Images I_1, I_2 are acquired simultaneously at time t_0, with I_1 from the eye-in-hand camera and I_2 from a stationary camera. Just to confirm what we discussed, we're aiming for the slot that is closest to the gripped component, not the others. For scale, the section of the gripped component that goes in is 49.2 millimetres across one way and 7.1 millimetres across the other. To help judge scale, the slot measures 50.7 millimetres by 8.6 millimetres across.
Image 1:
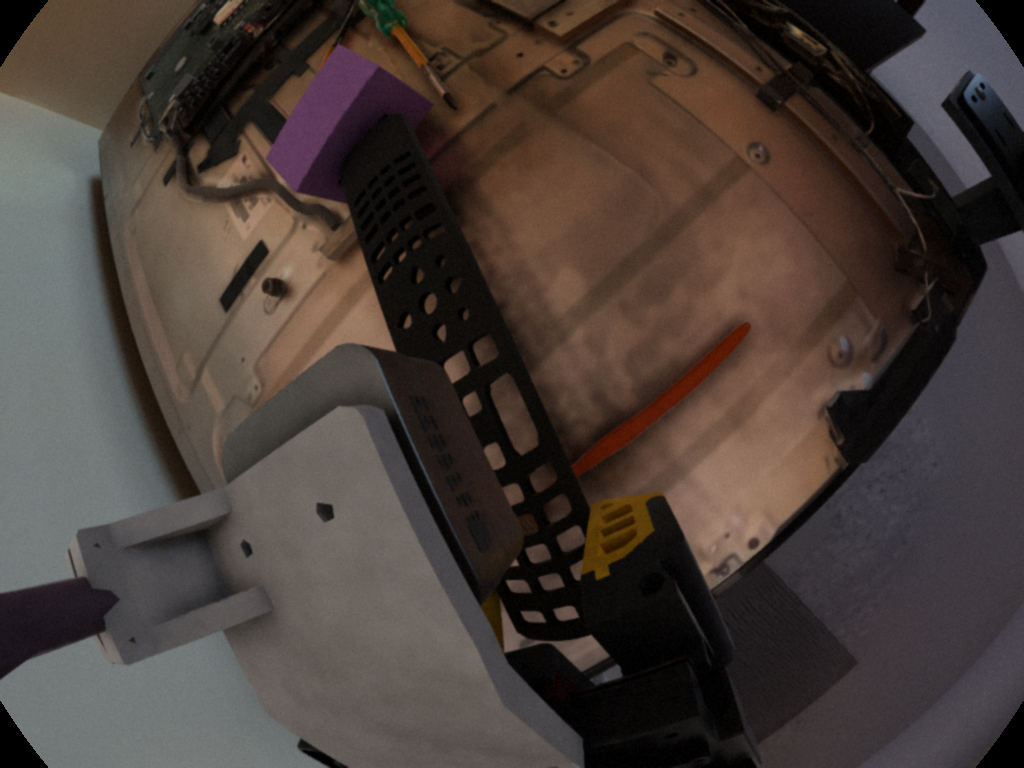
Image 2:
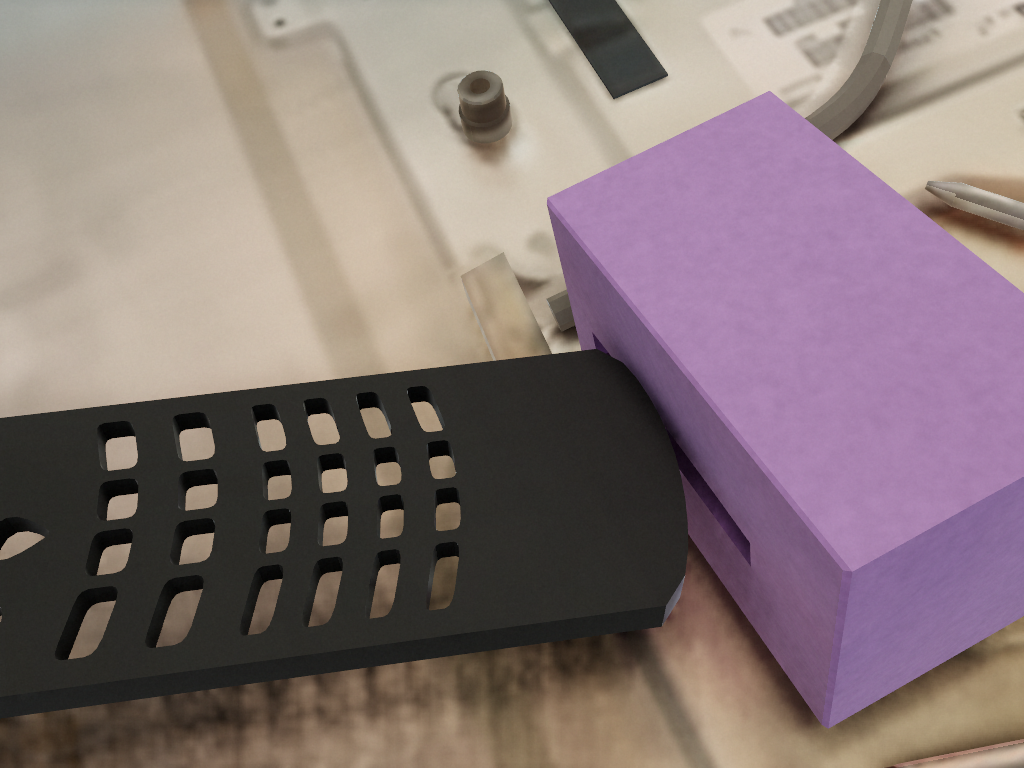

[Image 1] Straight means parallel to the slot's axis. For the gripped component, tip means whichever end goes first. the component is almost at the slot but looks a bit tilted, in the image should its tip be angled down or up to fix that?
its tip should be angled down.

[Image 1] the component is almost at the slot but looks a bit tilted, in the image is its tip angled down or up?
its tip is angled up.

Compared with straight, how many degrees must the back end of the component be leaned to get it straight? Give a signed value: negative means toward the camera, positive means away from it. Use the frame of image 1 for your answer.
+8°

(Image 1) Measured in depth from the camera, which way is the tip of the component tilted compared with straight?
Away from the camera

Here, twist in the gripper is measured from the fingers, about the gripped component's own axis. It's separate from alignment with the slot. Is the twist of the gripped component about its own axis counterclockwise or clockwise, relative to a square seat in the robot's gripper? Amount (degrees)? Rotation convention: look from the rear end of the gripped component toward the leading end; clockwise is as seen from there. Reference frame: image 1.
11° counterclockwise

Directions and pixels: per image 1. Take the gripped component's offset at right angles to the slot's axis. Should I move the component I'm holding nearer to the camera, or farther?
I should move it farther.

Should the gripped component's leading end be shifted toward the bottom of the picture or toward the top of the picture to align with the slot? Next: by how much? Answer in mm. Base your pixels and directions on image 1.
7.9 mm down

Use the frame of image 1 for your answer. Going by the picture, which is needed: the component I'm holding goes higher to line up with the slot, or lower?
lower
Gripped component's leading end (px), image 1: (368, 137)
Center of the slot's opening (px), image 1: (362, 151)
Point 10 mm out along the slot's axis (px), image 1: (371, 158)
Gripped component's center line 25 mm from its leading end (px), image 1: (378, 165)
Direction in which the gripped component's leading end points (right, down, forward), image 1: [-0.40, -0.89, 0.19]
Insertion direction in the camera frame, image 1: [-0.69, -0.71, 0.13]
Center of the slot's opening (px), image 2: (664, 438)
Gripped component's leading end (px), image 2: (672, 467)
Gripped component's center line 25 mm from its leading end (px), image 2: (516, 487)
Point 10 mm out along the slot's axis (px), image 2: (613, 465)
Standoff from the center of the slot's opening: 3.4 mm
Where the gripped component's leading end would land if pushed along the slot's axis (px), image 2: (691, 457)
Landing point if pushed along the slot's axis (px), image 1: (365, 135)

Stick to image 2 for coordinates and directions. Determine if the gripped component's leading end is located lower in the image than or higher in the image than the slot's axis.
Lower

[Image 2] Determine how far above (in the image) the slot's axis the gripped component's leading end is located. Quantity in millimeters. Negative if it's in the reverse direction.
-4.7

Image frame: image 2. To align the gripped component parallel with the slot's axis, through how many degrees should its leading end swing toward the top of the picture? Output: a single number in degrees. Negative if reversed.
20

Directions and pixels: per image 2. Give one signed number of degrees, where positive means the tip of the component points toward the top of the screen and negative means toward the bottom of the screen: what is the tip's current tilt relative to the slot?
-20
